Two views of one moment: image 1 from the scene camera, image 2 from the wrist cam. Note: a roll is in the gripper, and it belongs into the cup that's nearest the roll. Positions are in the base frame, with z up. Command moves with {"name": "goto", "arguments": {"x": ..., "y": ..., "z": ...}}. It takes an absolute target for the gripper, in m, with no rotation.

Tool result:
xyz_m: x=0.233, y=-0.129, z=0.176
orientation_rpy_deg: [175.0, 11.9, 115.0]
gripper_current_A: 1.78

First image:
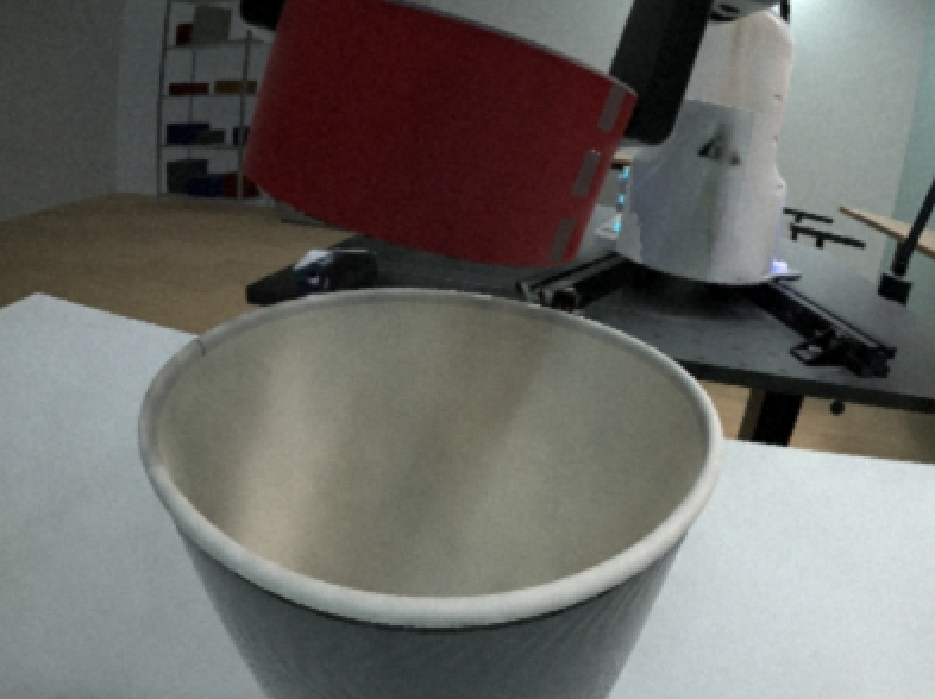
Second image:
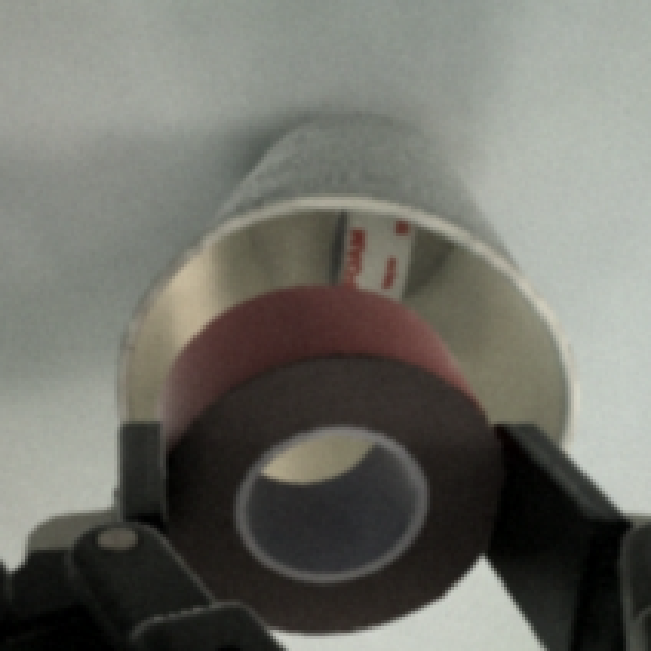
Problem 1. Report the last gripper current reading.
1.78 A

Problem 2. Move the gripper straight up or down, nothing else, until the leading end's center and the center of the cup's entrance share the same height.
{"name": "goto", "arguments": {"x": 0.233, "y": -0.129, "z": 0.150}}

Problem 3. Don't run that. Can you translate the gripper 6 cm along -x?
{"name": "goto", "arguments": {"x": 0.173, "y": -0.129, "z": 0.176}}
